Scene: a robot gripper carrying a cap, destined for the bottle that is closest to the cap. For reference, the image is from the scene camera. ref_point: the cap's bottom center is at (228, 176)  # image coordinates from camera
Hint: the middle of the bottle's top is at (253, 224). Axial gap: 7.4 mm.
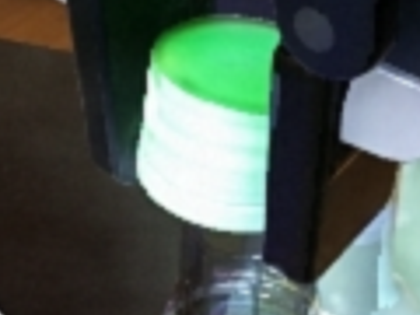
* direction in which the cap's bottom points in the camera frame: [-0.12, 0.71, 0.69]
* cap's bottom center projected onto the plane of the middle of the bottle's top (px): (225, 222)
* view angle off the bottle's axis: 59°
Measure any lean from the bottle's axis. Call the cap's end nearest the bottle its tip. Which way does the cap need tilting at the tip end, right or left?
Right
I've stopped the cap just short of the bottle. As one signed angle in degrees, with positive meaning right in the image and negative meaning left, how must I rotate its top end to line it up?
-6°
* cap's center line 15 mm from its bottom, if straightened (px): (235, 72)
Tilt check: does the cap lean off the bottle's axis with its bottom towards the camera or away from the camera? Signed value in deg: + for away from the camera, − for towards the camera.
5
